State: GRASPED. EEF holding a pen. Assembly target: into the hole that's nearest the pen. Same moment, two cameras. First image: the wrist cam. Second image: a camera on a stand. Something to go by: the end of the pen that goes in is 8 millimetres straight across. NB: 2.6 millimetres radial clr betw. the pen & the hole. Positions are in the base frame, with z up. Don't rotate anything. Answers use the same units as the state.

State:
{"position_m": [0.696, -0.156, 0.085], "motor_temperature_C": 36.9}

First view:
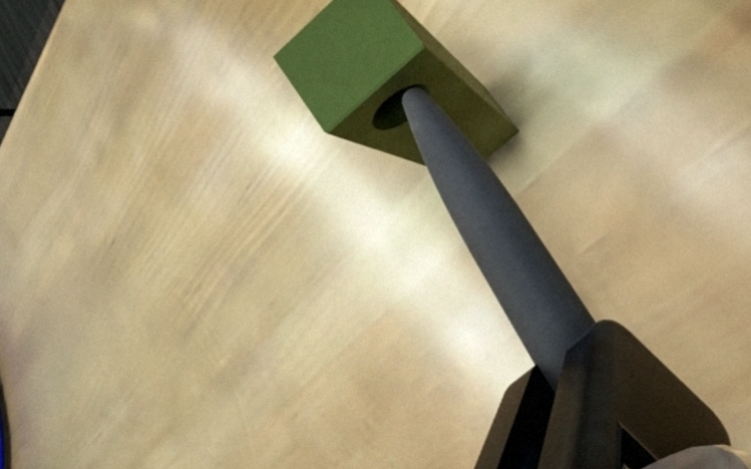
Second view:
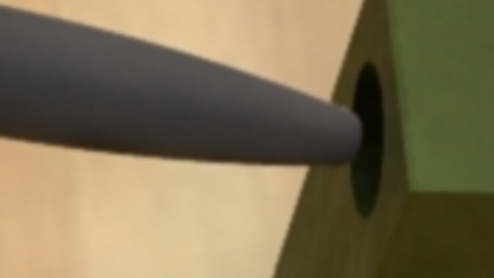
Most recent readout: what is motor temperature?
36.9 C
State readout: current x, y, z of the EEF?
[0.696, -0.156, 0.085]
